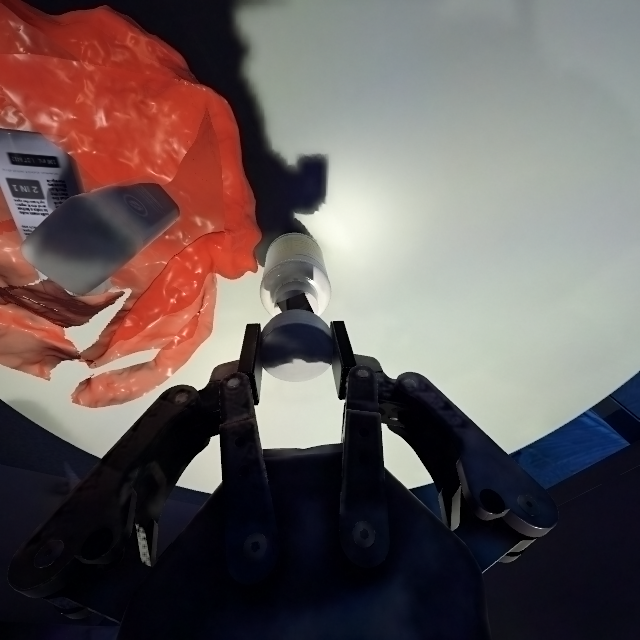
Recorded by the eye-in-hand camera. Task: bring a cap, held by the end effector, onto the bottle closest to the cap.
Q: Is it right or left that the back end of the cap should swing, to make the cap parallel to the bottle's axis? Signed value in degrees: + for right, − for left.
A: 0

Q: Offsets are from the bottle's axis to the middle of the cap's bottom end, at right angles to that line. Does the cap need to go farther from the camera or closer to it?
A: Farther from the camera, by 9.9 mm.

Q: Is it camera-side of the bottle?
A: Yes.
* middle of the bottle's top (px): (296, 309)
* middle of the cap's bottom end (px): (296, 336)
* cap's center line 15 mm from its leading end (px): (297, 354)
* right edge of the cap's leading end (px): (328, 335)
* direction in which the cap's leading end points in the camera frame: [-0.09, -0.55, 0.83]
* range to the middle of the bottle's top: 20.1 cm
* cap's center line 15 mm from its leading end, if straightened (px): (296, 354)
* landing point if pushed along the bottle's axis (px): (295, 297)
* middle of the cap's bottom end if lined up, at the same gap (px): (297, 350)
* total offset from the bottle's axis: 10.0 mm
